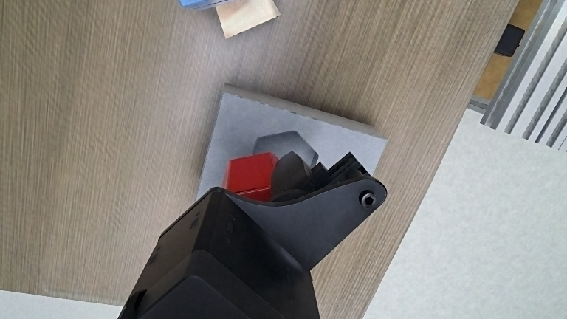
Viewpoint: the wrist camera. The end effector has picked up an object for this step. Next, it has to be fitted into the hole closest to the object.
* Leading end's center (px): (258, 188)
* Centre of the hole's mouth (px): (282, 164)
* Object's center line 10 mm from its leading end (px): (259, 196)
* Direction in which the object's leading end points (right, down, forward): [-0.11, -0.37, 0.92]
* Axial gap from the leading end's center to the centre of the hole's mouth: 24.9 mm
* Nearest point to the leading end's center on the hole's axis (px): (287, 181)
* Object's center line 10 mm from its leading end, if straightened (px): (259, 196)
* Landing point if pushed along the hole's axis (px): (257, 170)
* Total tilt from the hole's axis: 0°
